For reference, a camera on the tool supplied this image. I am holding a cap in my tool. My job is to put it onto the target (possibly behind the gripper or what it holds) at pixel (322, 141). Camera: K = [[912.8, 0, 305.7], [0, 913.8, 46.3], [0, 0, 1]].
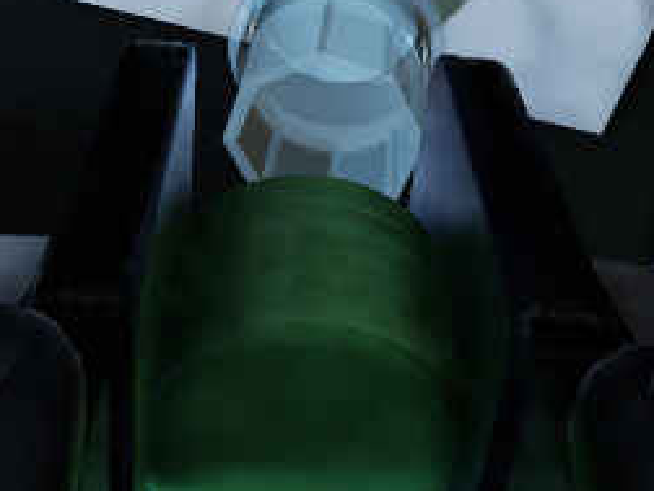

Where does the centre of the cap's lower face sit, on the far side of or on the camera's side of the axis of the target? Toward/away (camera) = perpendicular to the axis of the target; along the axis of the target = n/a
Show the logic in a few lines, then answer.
Leading end at (302, 293), target at (322, 141)
Gap along the axis ≈ 16.1 mm
Pushed straight on, it lands at (318, 186)
Its miss has a component of 45.6 px away from the camera
Scale that way ≈ 7.96 px/mm
Offset = 45.6 / 7.96 = 5.7 mm
Final answer: Far side

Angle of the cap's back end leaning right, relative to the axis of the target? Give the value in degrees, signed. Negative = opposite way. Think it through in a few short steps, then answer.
Leading end at (302, 293)
10 mm back along its center line: (302, 379)
If it were straight, that would be at (289, 380)
The difference has a component of 12.2 px right
At about 12.53 px/mm, that's 12.2 / 12.53 = 1.0 mm
Its back end leans asin(1.0 / 10) = 6° that way, so its leading end points left
Final answer: +6

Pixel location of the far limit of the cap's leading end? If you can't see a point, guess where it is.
(287, 396)

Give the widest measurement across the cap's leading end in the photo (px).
289 px

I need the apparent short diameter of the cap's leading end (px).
222 px

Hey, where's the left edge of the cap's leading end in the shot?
(157, 280)

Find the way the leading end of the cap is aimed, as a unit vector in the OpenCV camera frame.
[0.00, -0.45, 0.89]

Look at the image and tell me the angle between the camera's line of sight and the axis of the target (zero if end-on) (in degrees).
34 deg

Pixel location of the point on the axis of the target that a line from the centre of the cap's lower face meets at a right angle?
(307, 243)

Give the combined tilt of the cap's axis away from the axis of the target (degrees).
6 deg
